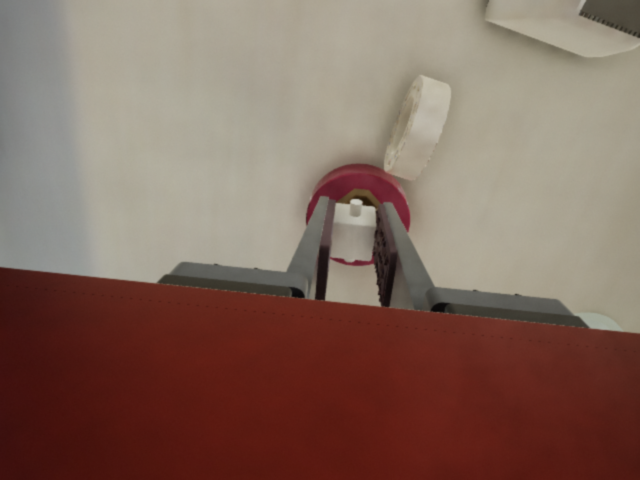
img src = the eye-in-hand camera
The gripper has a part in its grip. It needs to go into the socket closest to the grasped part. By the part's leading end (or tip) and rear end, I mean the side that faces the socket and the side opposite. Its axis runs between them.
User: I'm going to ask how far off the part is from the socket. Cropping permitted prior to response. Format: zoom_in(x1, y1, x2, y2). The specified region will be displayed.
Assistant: zoom_in(260, 120, 450, 310)
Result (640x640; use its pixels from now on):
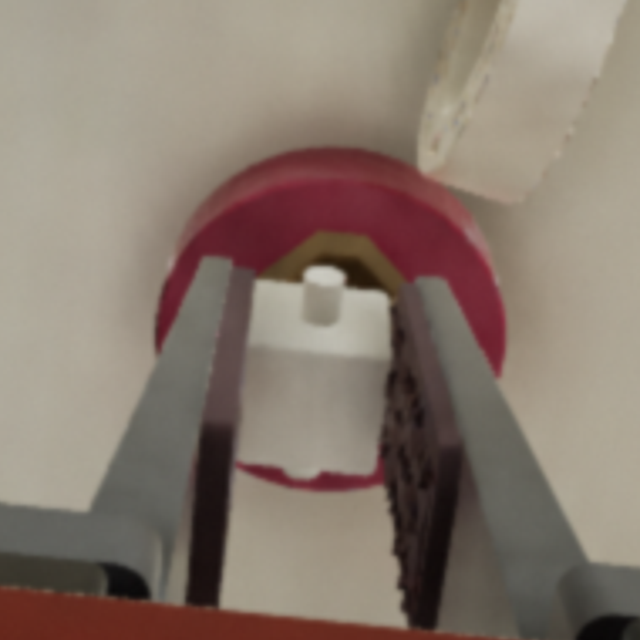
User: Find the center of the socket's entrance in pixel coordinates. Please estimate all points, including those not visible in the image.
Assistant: (328, 346)
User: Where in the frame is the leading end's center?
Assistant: (313, 341)
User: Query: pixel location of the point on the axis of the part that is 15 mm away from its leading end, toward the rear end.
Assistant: (311, 404)
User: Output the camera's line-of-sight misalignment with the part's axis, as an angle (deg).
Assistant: 30.0°
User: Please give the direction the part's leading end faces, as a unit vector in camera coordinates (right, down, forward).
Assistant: [0.09, -0.54, 0.84]
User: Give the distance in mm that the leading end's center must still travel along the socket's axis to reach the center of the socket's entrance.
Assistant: 25.5 mm
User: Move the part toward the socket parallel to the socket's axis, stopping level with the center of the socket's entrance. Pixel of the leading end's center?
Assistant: (316, 262)
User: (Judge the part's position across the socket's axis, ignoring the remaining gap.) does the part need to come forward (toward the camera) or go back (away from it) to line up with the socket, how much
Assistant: back, 13.5 mm
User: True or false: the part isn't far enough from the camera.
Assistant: True
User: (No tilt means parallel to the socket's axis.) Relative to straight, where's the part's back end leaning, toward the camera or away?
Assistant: It's leaning away from the camera.
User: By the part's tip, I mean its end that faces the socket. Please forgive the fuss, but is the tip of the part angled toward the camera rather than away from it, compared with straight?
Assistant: Yes
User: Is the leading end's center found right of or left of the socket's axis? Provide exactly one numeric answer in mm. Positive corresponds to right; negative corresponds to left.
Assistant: -2.0
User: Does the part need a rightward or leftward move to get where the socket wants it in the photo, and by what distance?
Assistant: Rightward, 2.0 mm
